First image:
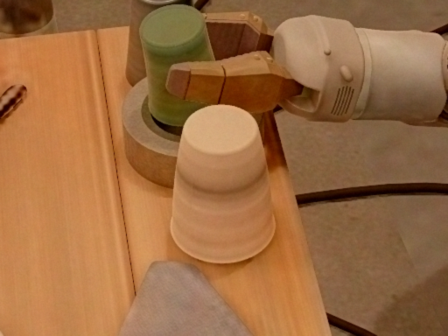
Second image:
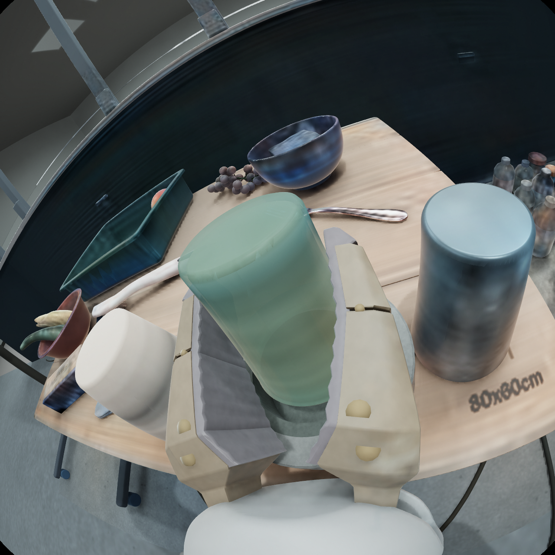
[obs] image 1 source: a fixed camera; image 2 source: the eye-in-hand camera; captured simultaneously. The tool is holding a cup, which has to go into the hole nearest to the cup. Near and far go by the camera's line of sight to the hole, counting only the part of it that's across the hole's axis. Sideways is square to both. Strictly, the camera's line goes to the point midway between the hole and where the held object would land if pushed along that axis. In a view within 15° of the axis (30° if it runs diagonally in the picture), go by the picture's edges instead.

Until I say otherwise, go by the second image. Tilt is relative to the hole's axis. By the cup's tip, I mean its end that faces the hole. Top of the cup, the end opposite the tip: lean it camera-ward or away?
Camera-ward

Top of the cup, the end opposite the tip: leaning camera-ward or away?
Away

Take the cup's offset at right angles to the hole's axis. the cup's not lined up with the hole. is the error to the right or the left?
to the right
